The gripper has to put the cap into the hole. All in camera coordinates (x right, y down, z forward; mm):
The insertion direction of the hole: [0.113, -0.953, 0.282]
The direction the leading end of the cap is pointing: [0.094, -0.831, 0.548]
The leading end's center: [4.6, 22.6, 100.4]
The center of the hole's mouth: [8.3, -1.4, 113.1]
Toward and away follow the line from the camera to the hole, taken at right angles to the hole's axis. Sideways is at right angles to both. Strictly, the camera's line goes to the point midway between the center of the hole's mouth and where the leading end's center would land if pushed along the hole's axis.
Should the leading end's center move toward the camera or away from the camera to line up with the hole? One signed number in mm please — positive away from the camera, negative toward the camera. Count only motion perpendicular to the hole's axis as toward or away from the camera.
5.3

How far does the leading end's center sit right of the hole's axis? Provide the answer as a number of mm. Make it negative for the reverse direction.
-0.5

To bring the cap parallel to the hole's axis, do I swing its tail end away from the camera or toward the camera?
away

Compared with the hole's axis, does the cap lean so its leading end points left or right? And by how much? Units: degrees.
left, 1°
